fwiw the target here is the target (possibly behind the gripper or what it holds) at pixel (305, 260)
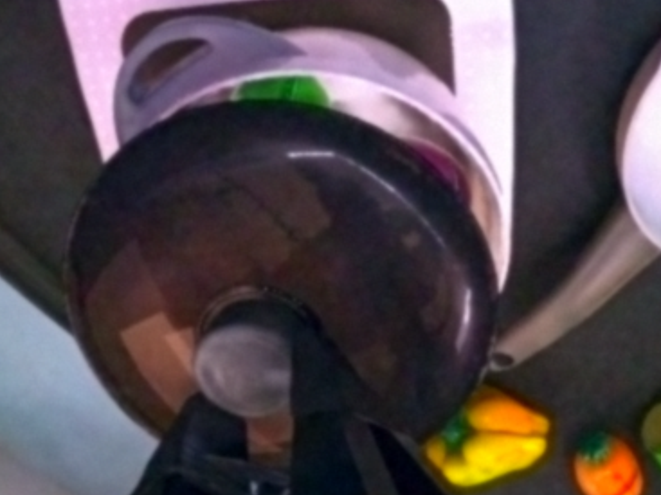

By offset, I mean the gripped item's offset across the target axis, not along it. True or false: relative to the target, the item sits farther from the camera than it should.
True
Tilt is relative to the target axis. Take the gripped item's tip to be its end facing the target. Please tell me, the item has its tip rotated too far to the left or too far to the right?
Too far to the right.
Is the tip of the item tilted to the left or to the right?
The tip is tilted to the right.
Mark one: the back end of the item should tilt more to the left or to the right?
right
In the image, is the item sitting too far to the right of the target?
No
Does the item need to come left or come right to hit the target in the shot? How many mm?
Right, 5.7 mm
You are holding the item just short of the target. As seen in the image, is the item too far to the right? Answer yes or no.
No
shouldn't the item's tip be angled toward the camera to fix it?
yes
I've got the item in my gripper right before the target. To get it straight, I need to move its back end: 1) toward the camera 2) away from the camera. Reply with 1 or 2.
2
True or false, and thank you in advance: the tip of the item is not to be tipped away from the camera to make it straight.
True
